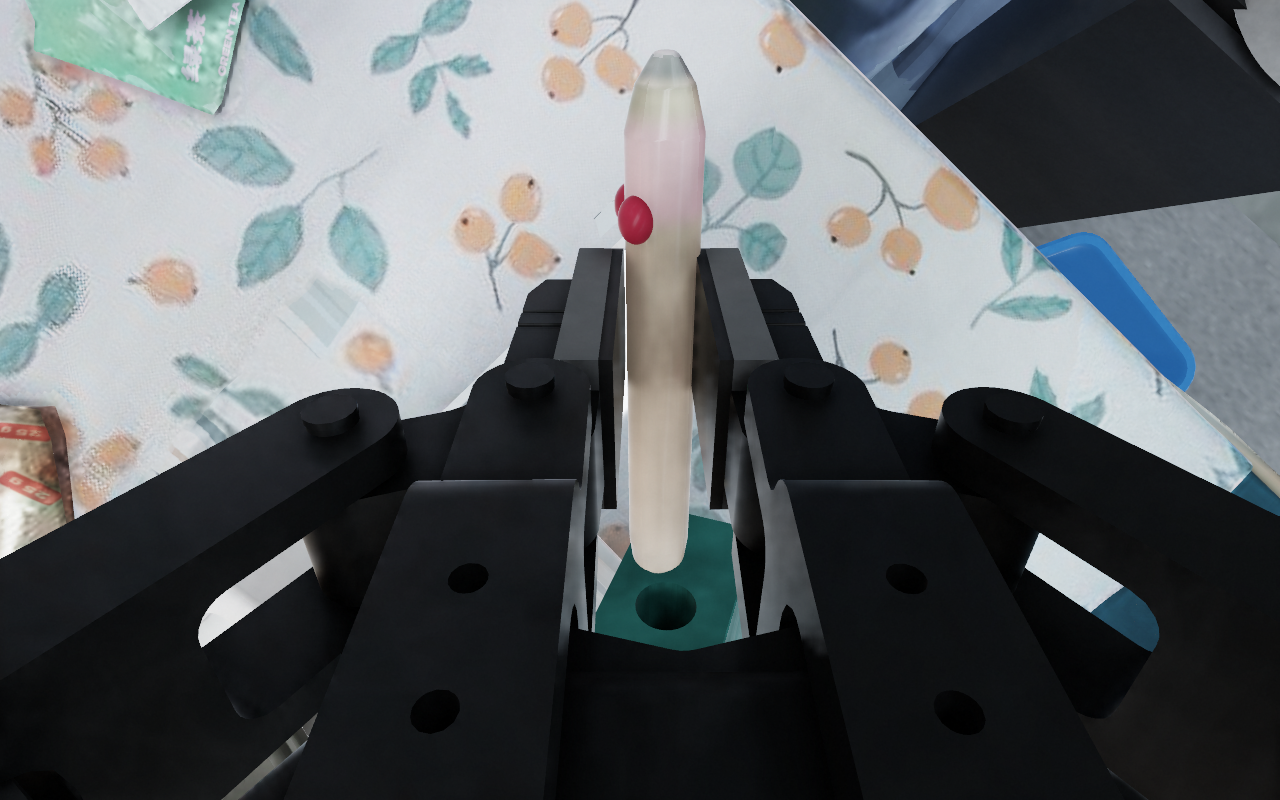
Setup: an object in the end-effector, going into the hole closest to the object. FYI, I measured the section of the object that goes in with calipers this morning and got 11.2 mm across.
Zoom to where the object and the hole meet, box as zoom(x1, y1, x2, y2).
zoom(520, 390, 860, 730)
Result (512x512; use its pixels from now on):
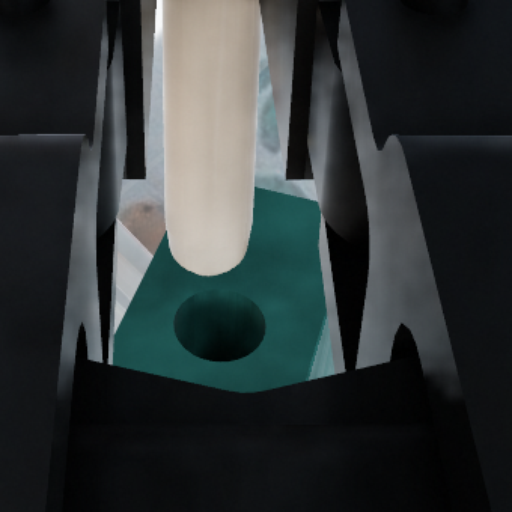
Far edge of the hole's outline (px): (220, 289)
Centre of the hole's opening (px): (219, 324)
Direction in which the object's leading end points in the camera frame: [0.00, 0.84, 0.54]
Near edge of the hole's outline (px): (218, 361)
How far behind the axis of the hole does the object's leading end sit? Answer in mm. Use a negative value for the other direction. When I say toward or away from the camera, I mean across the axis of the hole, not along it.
1.5
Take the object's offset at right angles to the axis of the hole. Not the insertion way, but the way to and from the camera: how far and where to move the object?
1.5 mm closer to the camera
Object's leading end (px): (208, 262)
